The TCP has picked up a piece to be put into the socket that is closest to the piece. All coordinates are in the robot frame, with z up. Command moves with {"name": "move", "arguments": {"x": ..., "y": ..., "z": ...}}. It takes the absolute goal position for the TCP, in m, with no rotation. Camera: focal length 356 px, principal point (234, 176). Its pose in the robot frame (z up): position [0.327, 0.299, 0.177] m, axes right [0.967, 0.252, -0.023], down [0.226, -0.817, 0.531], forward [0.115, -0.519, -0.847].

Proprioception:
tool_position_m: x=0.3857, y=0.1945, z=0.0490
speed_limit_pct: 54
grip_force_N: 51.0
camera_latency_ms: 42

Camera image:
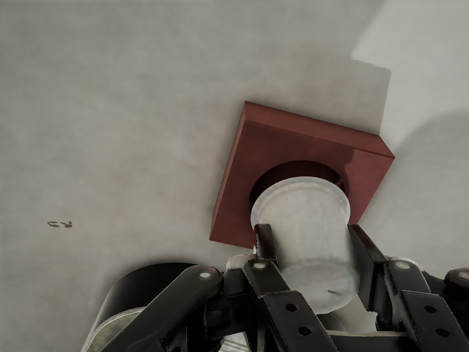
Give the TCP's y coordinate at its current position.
0.1945

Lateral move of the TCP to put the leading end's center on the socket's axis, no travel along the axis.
{"name": "move", "arguments": {"x": 0.3840, "y": 0.1983, "z": 0.0490}}
